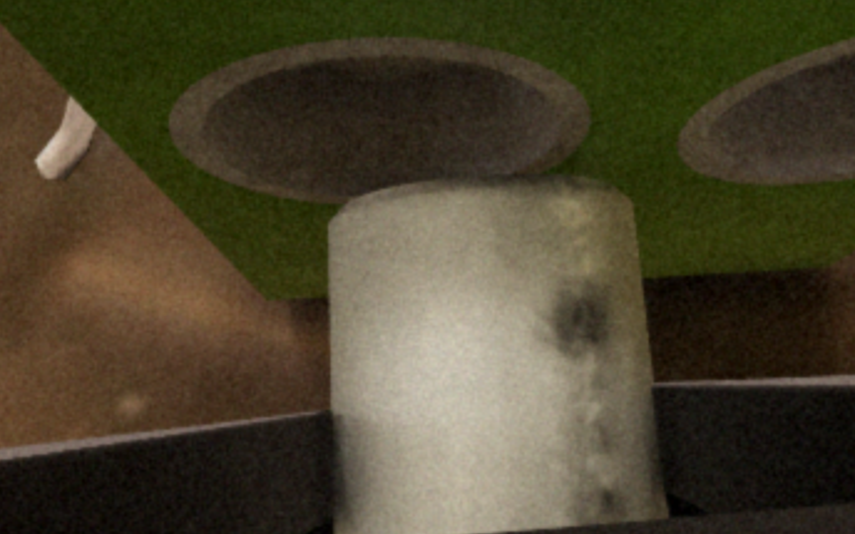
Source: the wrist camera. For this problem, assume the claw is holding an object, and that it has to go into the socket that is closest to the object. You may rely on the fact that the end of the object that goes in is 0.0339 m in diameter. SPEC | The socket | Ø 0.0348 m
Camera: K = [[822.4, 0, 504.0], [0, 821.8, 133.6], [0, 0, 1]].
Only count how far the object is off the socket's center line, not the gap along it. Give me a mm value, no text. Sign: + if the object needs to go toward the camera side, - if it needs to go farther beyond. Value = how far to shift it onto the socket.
12.7

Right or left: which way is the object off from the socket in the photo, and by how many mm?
Right, 9.6 mm

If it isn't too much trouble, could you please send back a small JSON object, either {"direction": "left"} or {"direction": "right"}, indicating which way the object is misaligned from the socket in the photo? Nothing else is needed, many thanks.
{"direction": "right"}

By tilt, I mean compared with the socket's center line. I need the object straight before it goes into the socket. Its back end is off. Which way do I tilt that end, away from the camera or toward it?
Toward the camera.

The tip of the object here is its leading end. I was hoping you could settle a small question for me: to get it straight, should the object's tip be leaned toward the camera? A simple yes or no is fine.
No

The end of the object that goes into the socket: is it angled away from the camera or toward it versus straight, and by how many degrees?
Toward the camera, 8°
